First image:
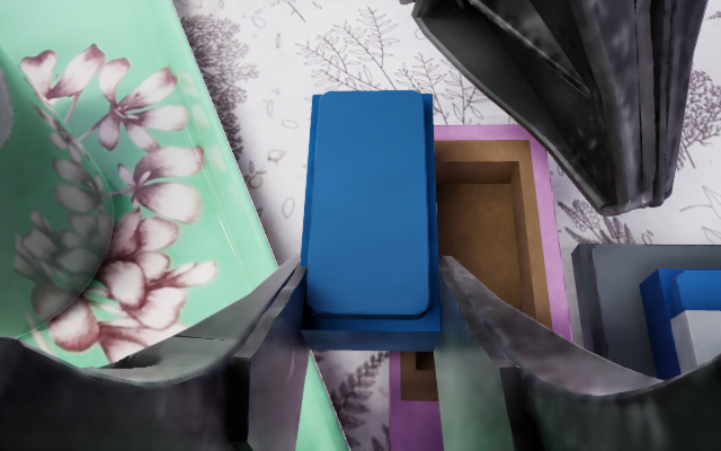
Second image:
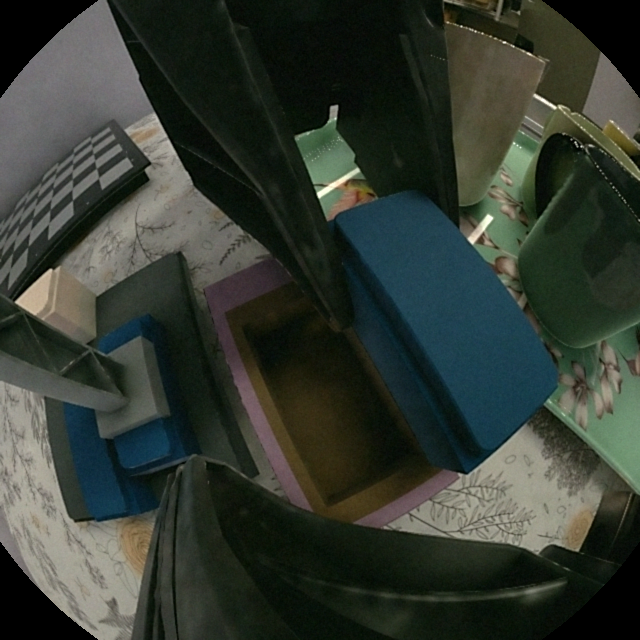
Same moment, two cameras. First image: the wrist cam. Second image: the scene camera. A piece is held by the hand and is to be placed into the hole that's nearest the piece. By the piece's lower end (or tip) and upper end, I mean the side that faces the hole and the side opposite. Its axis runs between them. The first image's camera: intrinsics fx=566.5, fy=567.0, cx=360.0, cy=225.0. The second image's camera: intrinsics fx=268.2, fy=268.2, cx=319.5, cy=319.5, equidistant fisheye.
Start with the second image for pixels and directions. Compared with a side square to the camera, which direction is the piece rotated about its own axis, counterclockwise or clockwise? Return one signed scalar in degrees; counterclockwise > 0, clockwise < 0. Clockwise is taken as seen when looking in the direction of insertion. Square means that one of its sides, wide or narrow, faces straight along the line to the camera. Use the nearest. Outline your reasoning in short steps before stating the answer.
Across its lower end, its midline runs from [362, 250] to [477, 432]
Square to the camera, that would run from [338, 265] to [498, 408]
So it's rolled about 17° clockwise
Answer: -17
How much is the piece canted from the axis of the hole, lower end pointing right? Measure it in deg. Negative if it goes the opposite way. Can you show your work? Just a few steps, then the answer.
Lower end at [420, 334]
20 mm back along its center line: [448, 301]
If it were straight, that would be at [448, 301]
The difference has a component of 0.5 px left
At about 4.07 px/mm, that's 0.5 / 4.07 = 0.1 mm
Its upper end leans asin(0.1 / 20) = 0° that way
Answer: 0
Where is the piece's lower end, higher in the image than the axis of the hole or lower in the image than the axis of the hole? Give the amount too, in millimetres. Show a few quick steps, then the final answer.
Lower end at [420, 334], hole at [327, 391]
Gap along the axis ≈ 15.7 mm
Pushed straight in, it lands at [405, 351]
Its miss has a component of 38.0 px up in the image
Scale that way ≈ 3.06 px/mm
Offset = 38.0 / 3.06 = 12.4 mm
Answer: higher, 12.4 mm
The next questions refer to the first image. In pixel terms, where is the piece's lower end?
[372, 233]
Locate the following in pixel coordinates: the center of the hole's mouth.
[471, 257]
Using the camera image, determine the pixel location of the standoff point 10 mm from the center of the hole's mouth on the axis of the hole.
[475, 243]
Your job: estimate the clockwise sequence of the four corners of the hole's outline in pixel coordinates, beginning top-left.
[412, 161], [518, 161], [542, 371], [415, 369]
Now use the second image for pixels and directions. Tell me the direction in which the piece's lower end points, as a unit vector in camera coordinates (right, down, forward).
[0.03, 0.40, 0.92]
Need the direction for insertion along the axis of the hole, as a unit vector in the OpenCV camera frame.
[0.03, 0.40, 0.92]
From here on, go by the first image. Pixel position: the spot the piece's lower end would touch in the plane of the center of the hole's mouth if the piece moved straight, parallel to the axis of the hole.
[373, 255]
